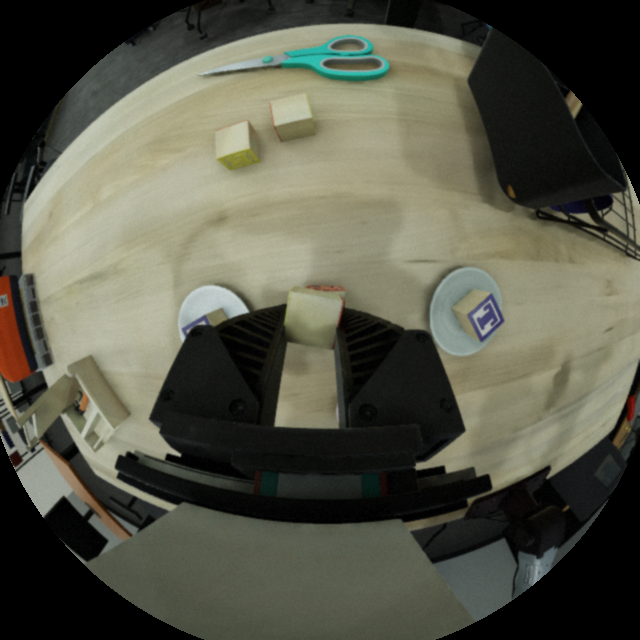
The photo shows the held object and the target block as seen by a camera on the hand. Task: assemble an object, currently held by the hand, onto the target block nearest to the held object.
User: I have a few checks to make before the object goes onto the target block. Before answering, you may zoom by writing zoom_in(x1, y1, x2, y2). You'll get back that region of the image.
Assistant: zoom_in(250, 250, 370, 370)
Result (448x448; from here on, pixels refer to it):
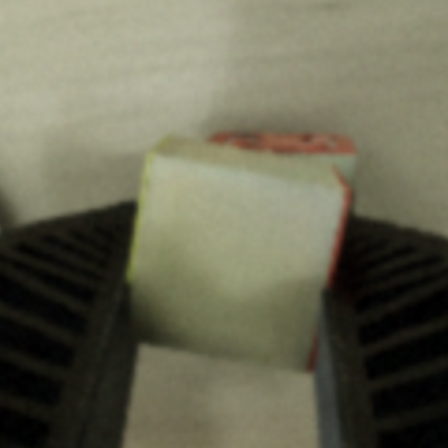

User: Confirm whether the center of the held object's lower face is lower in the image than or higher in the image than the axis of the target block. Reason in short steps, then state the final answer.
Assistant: Leading end at (237, 228), target block at (276, 227)
Gap along the axis ≈ 7.2 mm
Pushed straight on, it lands at (241, 221)
Its miss has a component of 6.4 px up in the image
Scale that way ≈ 5.23 px/mm
Offset = 6.4 / 5.23 = 1.2 mm
=> higher

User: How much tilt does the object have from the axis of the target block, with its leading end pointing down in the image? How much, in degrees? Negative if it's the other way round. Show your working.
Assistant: Leading end at (237, 228)
20 mm back along its center line: (233, 253)
If it were straight, that would be at (226, 253)
The difference has a component of 0.1 px down in the image
At about 6.19 px/mm, that's 0.1 / 6.19 = 0.0 mm
Its rear end leans asin(0.0 / 20) = 0° that way
=> 0

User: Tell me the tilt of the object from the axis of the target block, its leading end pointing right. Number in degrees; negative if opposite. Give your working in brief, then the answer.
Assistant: Leading end at (237, 228)
20 mm back along its center line: (233, 253)
If it were straight, that would be at (226, 253)
The difference has a component of 7.0 px right
At about 6.33 px/mm, that's 7.0 / 6.33 = 1.1 mm
Its rear end leans asin(1.1 / 20) = 3° that way, so its leading end points left
=> -3

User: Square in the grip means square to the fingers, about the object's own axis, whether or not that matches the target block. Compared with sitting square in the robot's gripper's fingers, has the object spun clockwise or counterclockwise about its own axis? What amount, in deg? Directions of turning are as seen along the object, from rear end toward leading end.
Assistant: clockwise, 9 degrees

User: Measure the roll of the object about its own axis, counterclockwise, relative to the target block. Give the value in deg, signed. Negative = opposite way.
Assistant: -10

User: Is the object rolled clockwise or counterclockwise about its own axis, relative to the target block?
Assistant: clockwise

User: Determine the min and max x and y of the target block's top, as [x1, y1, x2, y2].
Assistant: [198, 145, 357, 308]

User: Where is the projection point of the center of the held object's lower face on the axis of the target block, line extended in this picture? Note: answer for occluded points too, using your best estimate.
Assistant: (274, 235)
